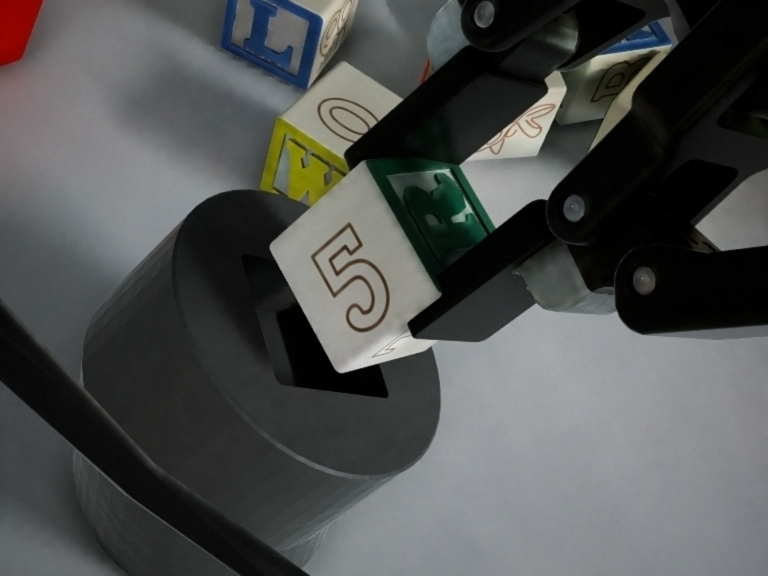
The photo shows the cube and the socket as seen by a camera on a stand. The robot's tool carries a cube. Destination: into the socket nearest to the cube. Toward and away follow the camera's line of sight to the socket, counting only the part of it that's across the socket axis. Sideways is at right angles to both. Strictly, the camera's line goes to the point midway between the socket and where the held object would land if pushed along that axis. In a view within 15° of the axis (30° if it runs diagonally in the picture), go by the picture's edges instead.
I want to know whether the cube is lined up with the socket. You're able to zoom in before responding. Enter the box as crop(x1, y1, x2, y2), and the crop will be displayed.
crop(160, 156, 580, 576)
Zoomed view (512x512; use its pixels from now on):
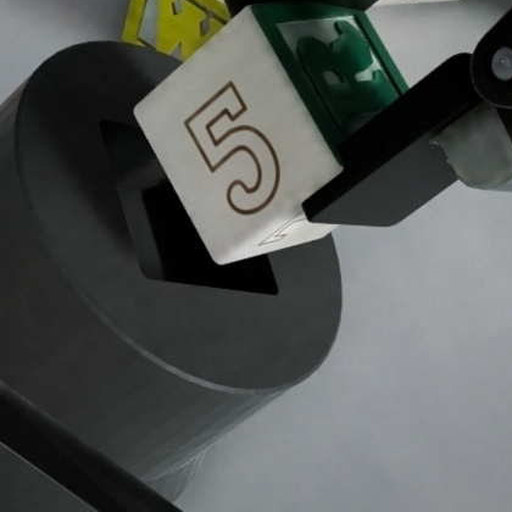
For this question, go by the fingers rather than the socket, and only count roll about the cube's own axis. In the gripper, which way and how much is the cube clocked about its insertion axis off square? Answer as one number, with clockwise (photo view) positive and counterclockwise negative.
-13°
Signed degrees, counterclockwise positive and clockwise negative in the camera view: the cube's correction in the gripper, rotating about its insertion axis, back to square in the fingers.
-13°
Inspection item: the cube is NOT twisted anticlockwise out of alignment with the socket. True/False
False
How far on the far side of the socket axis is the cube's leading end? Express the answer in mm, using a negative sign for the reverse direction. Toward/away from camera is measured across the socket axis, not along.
-3
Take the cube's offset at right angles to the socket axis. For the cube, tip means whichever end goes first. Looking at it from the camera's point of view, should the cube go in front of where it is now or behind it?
behind
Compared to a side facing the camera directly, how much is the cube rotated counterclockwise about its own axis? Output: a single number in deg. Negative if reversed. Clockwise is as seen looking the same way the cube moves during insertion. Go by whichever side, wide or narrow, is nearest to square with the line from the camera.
-16
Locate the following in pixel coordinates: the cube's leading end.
(228, 175)
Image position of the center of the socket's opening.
(190, 208)
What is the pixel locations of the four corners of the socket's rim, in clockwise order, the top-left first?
(97, 118), (231, 144), (280, 295), (142, 279)
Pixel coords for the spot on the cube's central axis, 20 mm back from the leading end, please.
(306, 113)
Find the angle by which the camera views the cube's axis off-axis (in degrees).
54°
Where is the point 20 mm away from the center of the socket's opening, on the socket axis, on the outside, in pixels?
(262, 147)
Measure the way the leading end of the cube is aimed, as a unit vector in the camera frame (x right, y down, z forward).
[-0.64, 0.51, 0.57]
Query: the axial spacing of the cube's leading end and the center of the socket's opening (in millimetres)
13 mm
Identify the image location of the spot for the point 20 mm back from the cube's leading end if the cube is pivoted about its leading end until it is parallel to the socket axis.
(305, 111)
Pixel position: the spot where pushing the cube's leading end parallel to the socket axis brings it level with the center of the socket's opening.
(180, 216)
